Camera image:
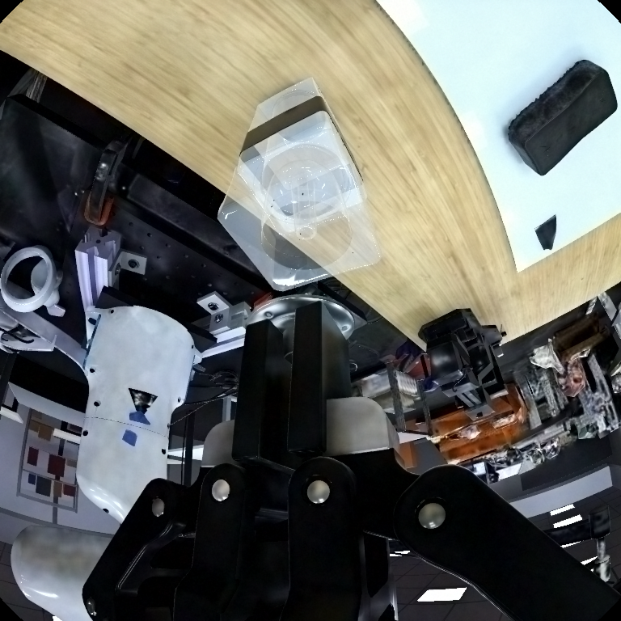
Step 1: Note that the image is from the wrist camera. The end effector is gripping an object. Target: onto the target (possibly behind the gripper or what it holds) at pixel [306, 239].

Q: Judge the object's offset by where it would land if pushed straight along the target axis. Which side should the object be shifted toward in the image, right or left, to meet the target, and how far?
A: Right, 3.4 mm
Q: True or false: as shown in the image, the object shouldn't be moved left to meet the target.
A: True
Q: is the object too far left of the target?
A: yes
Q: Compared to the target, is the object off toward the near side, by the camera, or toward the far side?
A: Toward the far side, 6.2 mm.
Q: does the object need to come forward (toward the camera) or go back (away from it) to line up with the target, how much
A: forward, 6.2 mm
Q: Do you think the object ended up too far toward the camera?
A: No
